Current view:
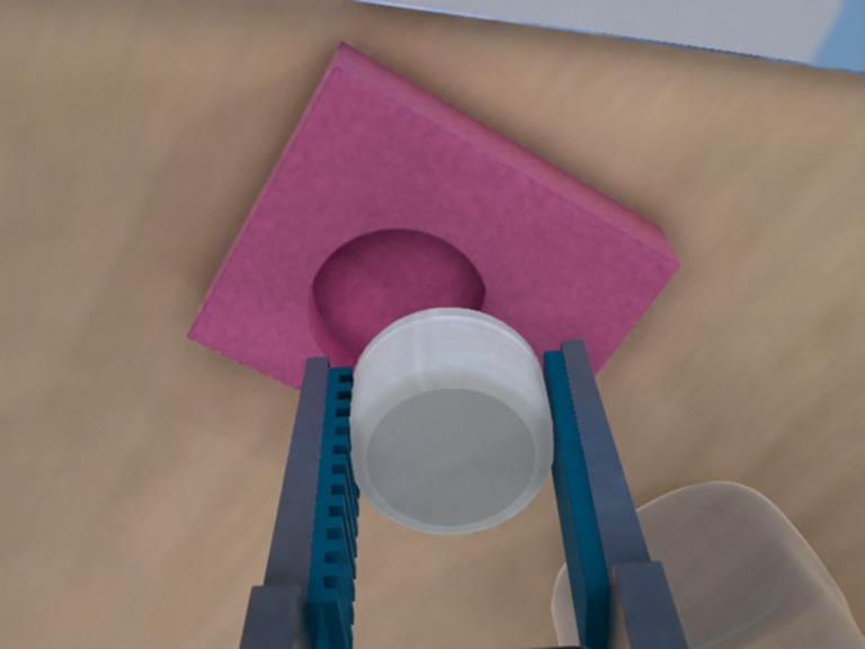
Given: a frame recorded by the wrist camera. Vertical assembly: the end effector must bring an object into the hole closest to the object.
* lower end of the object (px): [447, 384]
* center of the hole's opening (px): [398, 312]
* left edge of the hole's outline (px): [307, 313]
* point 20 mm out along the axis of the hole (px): [396, 364]
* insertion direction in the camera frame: [-0.01, -0.47, 0.88]
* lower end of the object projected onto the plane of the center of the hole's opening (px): [444, 320]
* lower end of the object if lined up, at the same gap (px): [395, 376]
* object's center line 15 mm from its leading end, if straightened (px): [449, 433]
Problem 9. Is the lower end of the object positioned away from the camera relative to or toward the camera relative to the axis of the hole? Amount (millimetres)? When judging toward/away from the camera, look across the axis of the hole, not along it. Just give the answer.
1.8 mm away
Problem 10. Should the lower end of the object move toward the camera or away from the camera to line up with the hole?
toward
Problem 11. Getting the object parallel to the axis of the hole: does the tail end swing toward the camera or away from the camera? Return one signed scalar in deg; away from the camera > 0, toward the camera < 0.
-0.6
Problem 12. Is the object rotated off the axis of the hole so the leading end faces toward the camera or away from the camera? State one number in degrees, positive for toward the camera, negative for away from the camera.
0.6
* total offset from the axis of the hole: 9.0 mm
